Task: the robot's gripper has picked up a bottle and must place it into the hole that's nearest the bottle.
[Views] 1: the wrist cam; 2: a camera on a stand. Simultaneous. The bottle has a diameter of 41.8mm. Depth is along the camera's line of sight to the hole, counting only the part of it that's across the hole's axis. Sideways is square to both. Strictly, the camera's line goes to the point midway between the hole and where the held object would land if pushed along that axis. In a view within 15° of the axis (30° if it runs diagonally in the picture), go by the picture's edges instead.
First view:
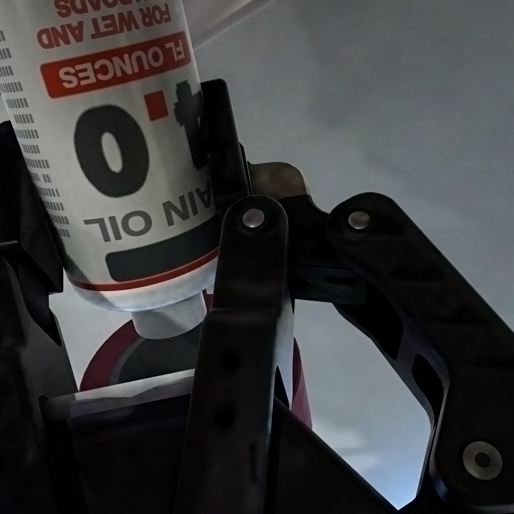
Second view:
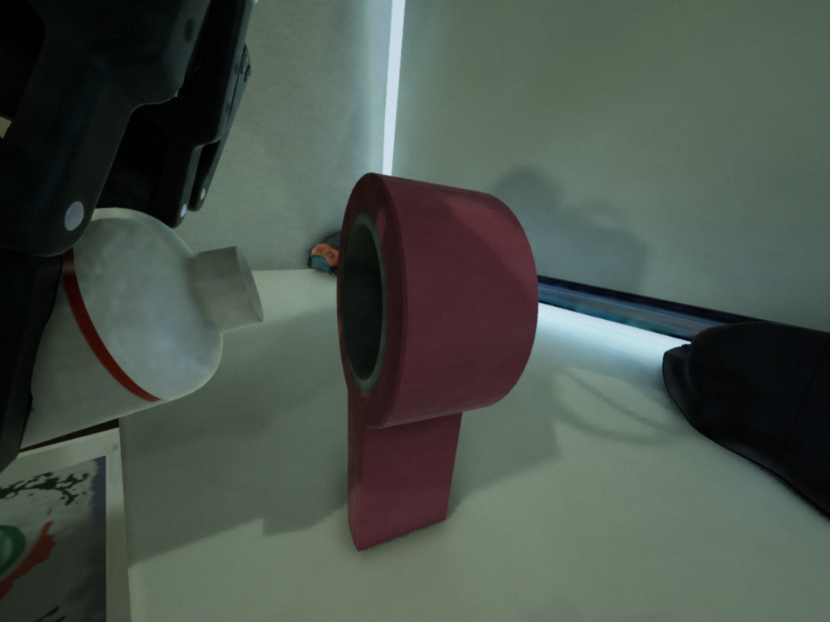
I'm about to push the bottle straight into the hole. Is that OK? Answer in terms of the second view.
Not yet. Swing the bottle's rear end 15° up in the image and 4° towards the camera, pivoting on its leading end. Shift the bottle 4.6 mm down in the image and 0.5 mm towards the camera. Then slide it straight in.
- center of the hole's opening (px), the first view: [188, 371]
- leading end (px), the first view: [171, 319]
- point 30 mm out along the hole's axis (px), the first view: [161, 298]
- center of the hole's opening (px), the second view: [358, 302]
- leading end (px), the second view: [251, 284]
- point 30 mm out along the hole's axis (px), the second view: [232, 304]
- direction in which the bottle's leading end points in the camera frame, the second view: [0.90, -0.28, 0.33]
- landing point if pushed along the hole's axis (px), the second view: [357, 285]
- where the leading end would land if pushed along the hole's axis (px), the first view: [194, 382]

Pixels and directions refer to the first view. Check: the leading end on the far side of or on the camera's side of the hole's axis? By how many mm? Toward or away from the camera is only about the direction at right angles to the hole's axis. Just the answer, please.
4.6 mm to the camera's side

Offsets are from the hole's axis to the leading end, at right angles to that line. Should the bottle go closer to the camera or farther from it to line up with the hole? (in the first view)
Farther
